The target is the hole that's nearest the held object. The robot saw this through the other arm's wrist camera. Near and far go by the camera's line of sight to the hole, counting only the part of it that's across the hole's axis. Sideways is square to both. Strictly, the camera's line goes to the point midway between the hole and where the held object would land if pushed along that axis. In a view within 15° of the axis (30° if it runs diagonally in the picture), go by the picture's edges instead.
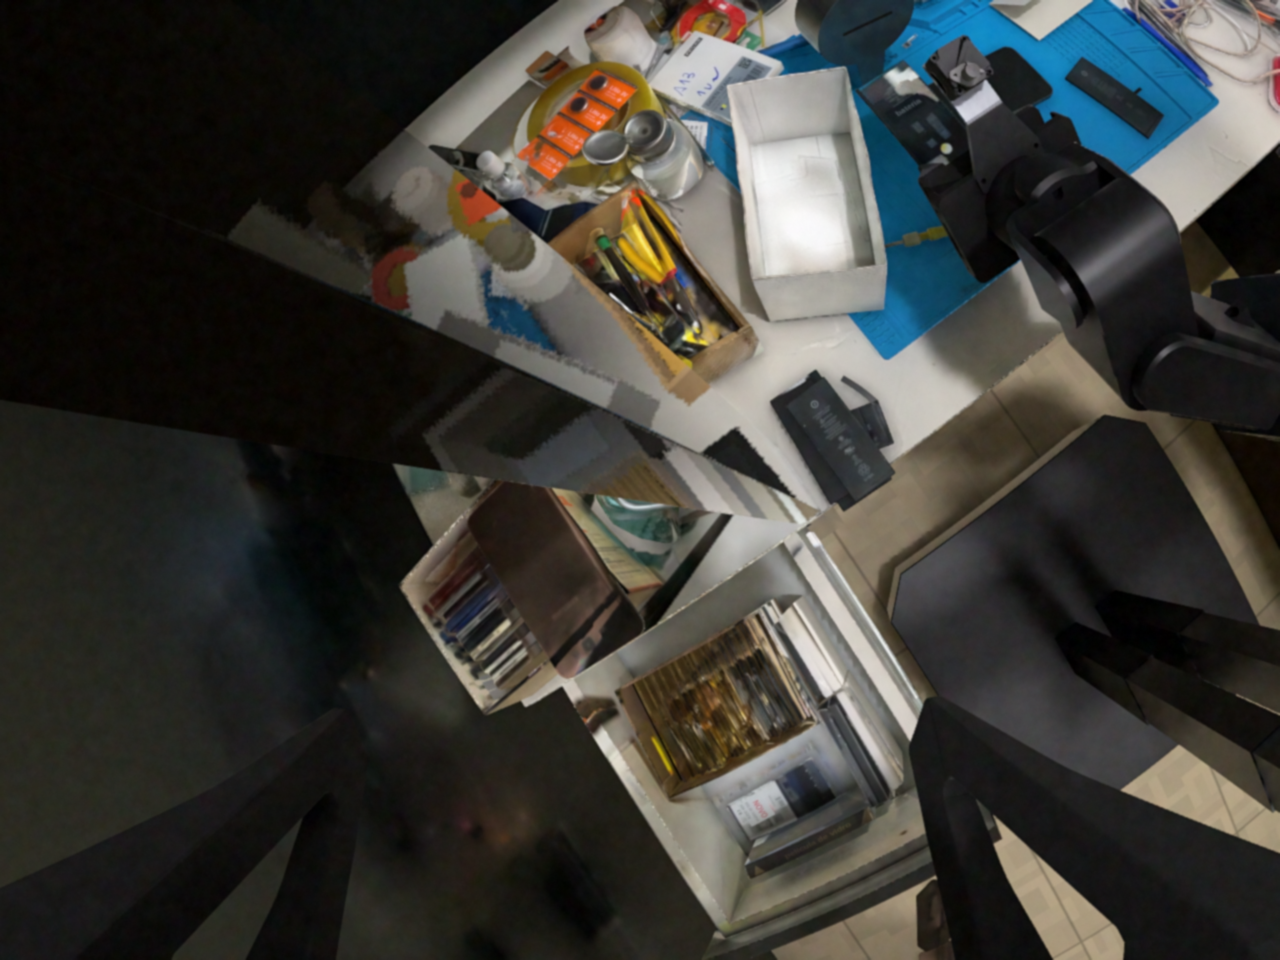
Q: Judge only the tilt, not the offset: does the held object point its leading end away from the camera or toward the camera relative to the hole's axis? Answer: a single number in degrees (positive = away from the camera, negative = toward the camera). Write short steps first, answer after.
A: Leading end at [879, 75]
50 mm back along its center line: [919, 119]
If it were straight, that would be at [918, 119]
The difference has a component of 0.4 px away from the camera
At about 0.63 px/mm, that's 0.4 / 0.63 = 0.6 mm
Its tail end leans asin(0.6 / 50) = 1° that way, so its leading end points toward the camera
Answer: -1
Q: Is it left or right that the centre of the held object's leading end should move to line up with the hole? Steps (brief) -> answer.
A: Leading end at [879, 75], hole at [867, 23]
Gap along the axis ≈ 45.9 mm
Pushed straight in, it lands at [845, 39]
Its miss has a component of 27.3 px left
Scale that way ≈ 1.18 px/mm
Offset = 27.3 / 1.18 = 23.1 mm
Answer: right
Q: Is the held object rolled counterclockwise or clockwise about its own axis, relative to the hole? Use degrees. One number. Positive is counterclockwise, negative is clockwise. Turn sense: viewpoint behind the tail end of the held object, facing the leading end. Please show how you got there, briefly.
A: Across its leading end, its midline runs from [855, 89] to [902, 60]
Matched to the hole, that would run from [854, 87] to [903, 63]
So it's rolled about 8° counterclockwise
Answer: 8
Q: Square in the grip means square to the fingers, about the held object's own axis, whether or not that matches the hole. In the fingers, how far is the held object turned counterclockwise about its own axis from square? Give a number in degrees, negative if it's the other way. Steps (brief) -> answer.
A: Across its leading end, its midline runs from [855, 89] to [902, 60]
Square in the fingers, that would run from [855, 90] to [902, 60]
So it's rolled about 1° clockwise
Answer: -1
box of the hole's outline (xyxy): [842, 10, 892, 36]
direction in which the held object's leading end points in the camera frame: [-0.43, -0.87, 0.22]
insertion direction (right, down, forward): [-0.42, -0.88, 0.22]
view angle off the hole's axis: 55°
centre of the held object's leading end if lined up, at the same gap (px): [902, 58]
